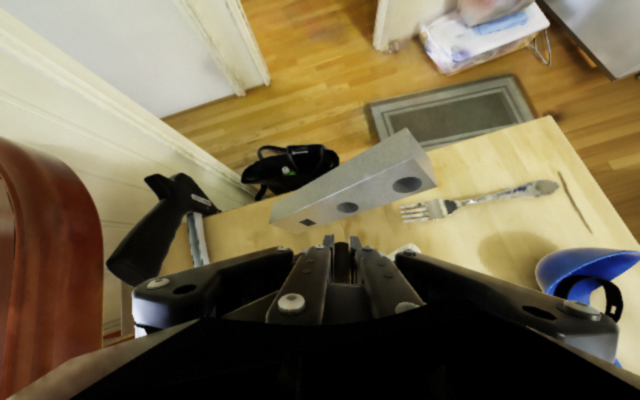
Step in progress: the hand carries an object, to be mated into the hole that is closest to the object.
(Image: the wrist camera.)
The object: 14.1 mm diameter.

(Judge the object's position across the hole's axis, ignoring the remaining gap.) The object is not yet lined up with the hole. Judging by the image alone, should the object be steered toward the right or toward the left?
Toward the right
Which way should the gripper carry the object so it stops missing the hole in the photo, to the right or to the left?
It should carry it to the right.
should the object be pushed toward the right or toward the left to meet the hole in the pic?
toward the right
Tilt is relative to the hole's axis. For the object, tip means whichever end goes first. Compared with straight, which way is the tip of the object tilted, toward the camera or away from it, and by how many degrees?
Away from the camera, 12°
